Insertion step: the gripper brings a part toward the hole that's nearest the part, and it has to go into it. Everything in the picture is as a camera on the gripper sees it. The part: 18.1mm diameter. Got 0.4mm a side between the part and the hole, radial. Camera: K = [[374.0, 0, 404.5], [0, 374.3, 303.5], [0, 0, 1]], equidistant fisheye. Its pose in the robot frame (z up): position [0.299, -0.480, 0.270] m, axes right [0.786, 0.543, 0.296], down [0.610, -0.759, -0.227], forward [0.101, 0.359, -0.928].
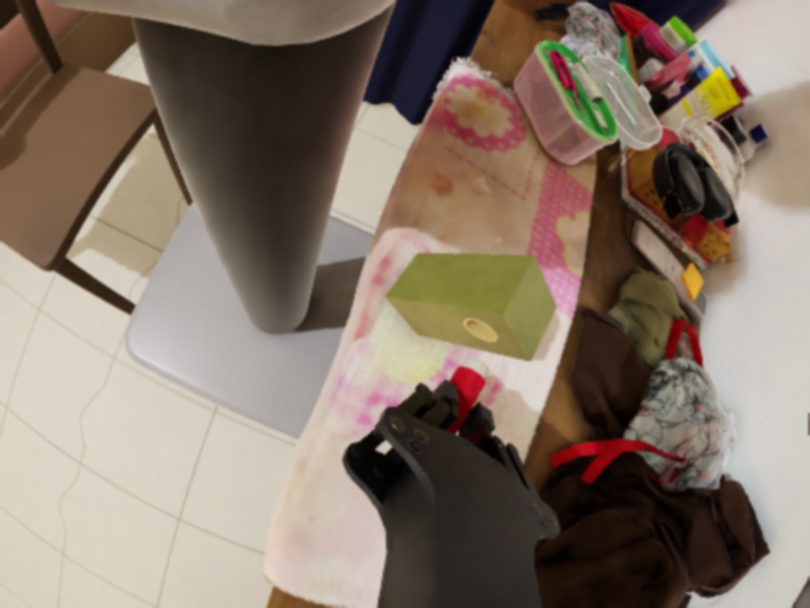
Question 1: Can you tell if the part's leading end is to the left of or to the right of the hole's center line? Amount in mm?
8.6 mm right
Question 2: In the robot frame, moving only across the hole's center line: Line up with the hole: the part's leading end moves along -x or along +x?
-x
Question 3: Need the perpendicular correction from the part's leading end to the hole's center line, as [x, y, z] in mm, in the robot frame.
[-6.3, 0.0, -7.7]
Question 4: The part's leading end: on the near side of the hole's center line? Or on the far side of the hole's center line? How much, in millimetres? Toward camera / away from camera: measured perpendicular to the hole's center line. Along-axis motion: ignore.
Unclear from this view: somewhere between 7.0 mm to the near side and 4.0 mm to the far side. I'd look again from closer, or from another side.
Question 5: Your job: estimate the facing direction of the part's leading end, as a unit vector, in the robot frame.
[-0.01, 1.00, -0.01]
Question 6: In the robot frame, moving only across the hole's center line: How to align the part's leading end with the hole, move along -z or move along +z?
-z
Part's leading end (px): x=478, y=364
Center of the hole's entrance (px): x=480, y=330
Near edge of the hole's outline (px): x=483, y=324
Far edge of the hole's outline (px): x=477, y=335
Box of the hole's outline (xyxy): [466, 320, 494, 340]
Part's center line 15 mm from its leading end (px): x=464, y=386
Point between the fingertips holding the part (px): x=457, y=400
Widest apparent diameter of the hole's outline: 32 px
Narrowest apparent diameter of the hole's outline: 13 px
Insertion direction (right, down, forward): [0.54, -0.76, 0.36]
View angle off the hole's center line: 66°
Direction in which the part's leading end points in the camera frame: [0.53, -0.76, 0.36]
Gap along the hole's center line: 20.4 mm
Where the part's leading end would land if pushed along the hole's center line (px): x=494, y=334
